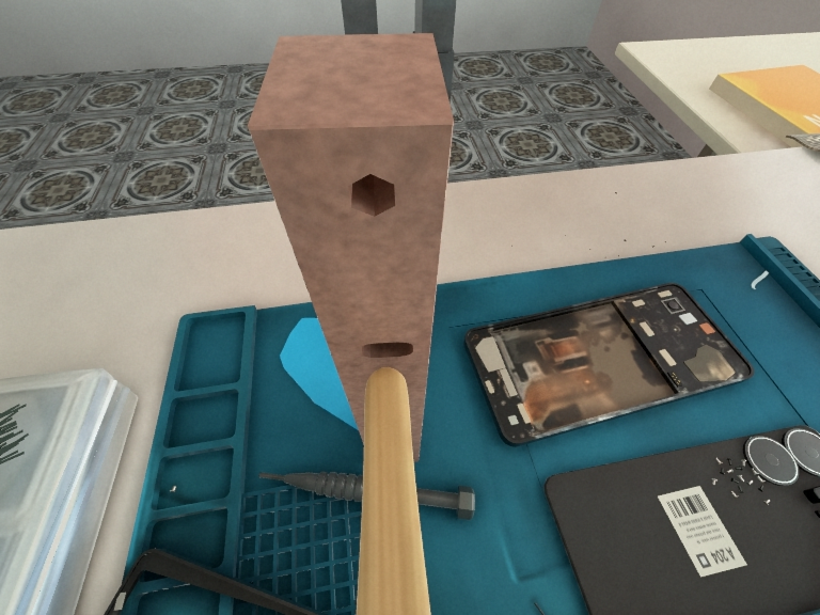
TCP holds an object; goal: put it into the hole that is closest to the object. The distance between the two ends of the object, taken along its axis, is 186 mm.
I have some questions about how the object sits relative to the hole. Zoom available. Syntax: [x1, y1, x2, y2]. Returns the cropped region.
[300, 300, 490, 490]
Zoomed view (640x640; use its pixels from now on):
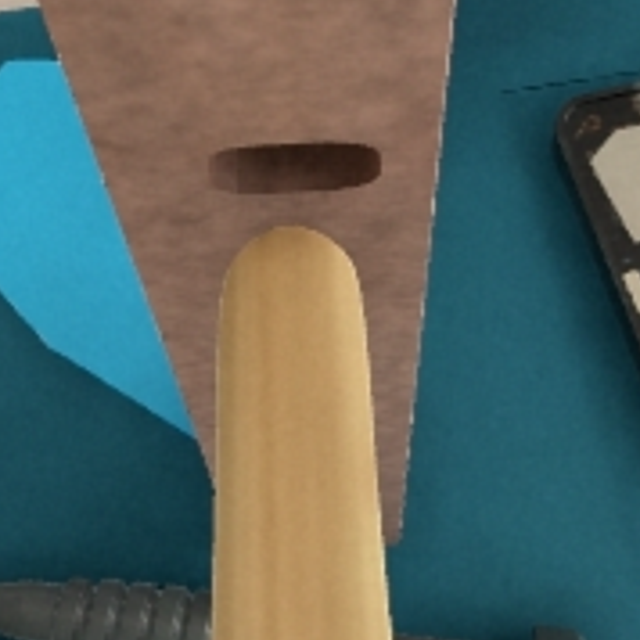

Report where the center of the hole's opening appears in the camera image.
[293, 168]

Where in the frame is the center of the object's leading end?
[289, 234]

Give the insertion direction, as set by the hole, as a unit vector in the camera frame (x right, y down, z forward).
[-0.06, -0.82, 0.57]

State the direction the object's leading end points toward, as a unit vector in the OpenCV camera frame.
[-0.07, -0.73, 0.68]

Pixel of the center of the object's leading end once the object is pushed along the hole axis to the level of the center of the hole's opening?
[287, 165]

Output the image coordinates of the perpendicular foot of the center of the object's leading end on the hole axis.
[295, 238]

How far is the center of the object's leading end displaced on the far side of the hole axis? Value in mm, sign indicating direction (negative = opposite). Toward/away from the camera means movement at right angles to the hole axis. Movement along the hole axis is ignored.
-1

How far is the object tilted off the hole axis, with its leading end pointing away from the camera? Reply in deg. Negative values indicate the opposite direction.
8
